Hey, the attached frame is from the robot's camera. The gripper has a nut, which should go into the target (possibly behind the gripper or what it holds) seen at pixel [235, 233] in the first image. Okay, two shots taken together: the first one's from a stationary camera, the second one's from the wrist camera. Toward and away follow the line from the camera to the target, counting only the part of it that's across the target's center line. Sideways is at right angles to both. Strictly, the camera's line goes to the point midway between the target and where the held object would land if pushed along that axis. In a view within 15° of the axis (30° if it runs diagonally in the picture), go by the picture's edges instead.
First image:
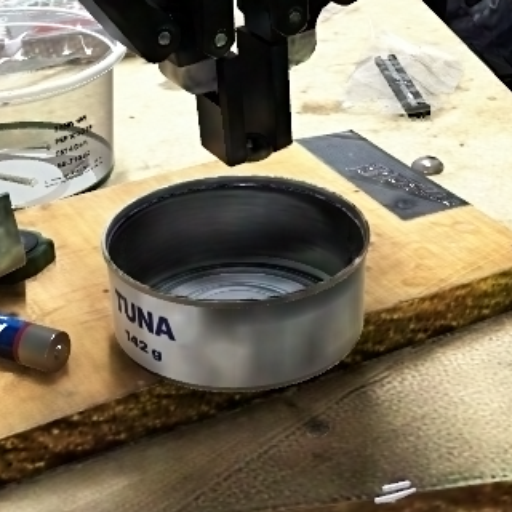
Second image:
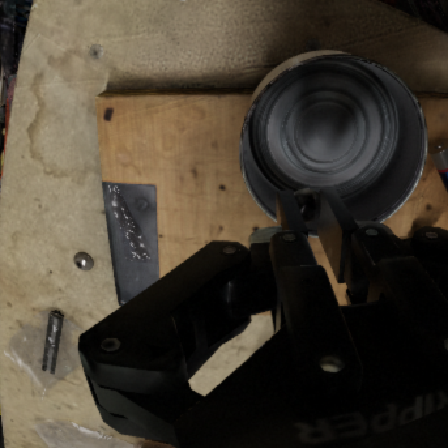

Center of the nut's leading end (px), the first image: (250, 152)
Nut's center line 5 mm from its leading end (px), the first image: (249, 138)
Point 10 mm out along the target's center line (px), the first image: (233, 205)
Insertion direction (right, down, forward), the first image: [0.06, 0.84, 0.54]
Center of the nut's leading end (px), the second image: (305, 205)
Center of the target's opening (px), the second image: (337, 152)
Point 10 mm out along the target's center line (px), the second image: (341, 160)
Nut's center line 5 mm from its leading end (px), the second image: (307, 209)
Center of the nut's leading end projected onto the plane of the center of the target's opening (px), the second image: (300, 187)
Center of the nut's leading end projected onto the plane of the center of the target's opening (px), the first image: (251, 202)

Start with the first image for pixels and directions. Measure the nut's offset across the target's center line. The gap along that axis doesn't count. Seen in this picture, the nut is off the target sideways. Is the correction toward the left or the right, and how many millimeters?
Toward the left, 5.9 mm

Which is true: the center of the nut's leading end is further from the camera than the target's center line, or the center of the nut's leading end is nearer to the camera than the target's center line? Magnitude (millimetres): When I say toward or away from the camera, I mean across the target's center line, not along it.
Further, 21.9 mm

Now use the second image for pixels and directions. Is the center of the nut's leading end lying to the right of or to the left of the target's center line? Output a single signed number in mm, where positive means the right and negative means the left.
-20.8

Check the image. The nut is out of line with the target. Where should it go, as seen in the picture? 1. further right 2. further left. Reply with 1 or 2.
1

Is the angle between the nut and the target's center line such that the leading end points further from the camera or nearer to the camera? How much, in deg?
Further, 2 deg
